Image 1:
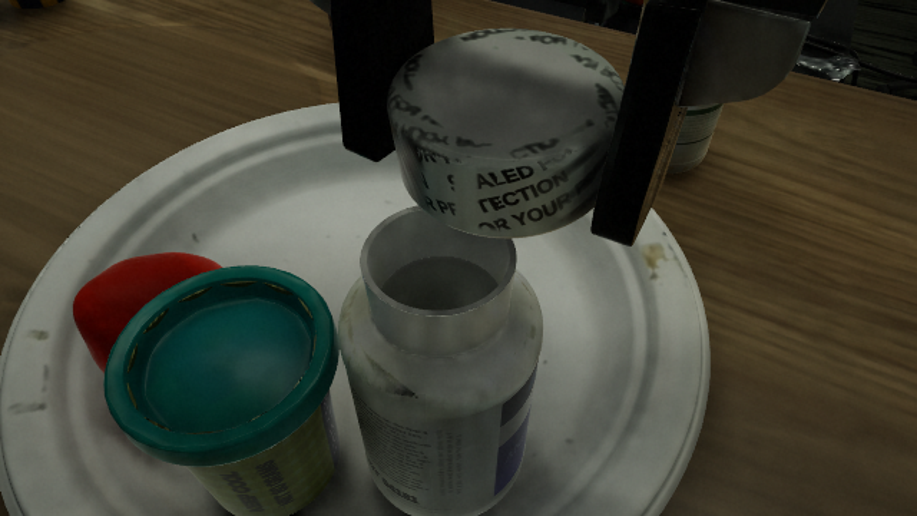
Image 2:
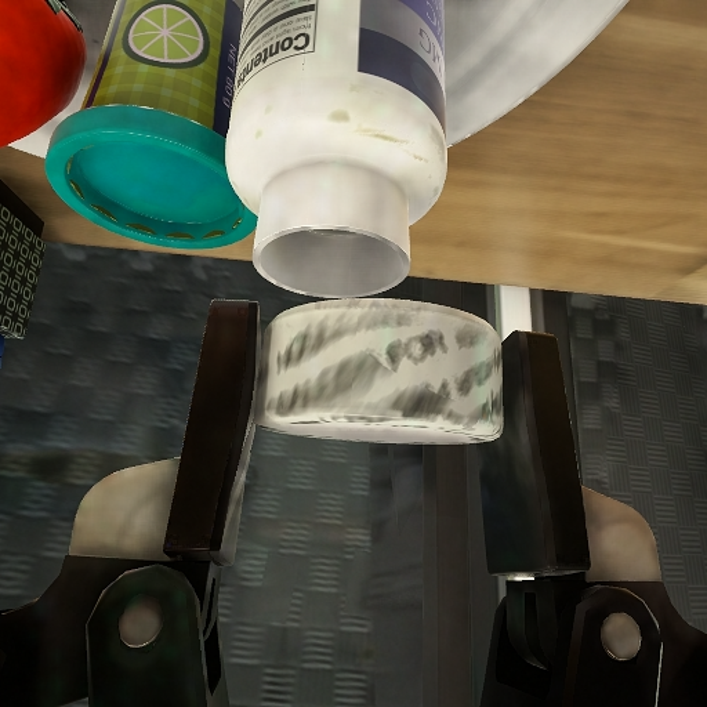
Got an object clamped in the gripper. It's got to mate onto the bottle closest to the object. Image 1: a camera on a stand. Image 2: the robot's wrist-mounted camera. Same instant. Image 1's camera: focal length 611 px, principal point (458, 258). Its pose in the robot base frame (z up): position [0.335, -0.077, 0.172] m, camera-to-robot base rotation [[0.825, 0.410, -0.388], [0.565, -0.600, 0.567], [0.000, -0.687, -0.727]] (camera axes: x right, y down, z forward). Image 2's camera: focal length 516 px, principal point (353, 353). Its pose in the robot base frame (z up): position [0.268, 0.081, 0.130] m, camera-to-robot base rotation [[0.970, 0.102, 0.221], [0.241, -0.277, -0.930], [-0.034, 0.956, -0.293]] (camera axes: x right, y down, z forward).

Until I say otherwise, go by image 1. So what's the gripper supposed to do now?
Tilt the object's tail end 3° right and 3° away from the camera, pivoting on its leading end. Move the object 0.0126 m left and 0.0065 m toward the camera. Then slide it straight on.
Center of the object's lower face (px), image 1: (505, 166)
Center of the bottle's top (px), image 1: (438, 254)
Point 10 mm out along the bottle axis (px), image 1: (437, 217)
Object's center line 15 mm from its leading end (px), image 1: (506, 97)
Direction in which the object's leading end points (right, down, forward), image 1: [0.05, 0.65, 0.76]
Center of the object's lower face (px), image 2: (382, 333)
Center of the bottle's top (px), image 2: (331, 267)
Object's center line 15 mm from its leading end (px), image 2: (377, 422)
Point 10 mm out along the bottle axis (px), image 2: (329, 314)
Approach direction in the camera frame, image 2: [0.03, -0.96, 0.29]
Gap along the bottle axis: 0.0171 m
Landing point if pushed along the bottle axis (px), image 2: (384, 243)
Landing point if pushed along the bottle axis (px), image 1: (501, 232)

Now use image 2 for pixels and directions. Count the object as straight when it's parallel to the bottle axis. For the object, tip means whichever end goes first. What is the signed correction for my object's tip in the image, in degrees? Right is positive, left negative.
-2°
